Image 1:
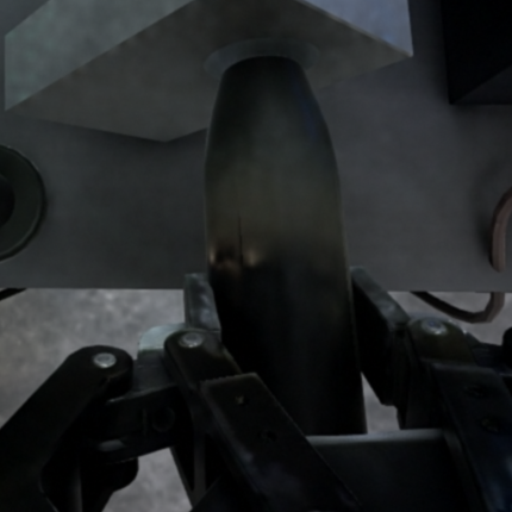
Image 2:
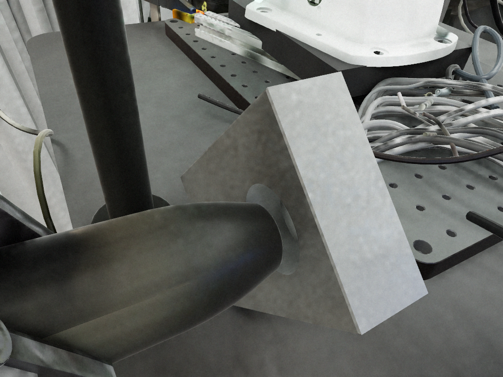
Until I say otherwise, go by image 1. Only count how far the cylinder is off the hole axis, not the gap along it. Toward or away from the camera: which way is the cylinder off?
Away from the camera
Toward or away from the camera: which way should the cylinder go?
Toward the camera
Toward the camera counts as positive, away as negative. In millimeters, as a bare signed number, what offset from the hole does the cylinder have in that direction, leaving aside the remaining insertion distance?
-2.0
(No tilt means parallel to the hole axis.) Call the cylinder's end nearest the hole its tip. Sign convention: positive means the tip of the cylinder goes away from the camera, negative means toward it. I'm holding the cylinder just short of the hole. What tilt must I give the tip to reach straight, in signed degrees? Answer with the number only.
-5
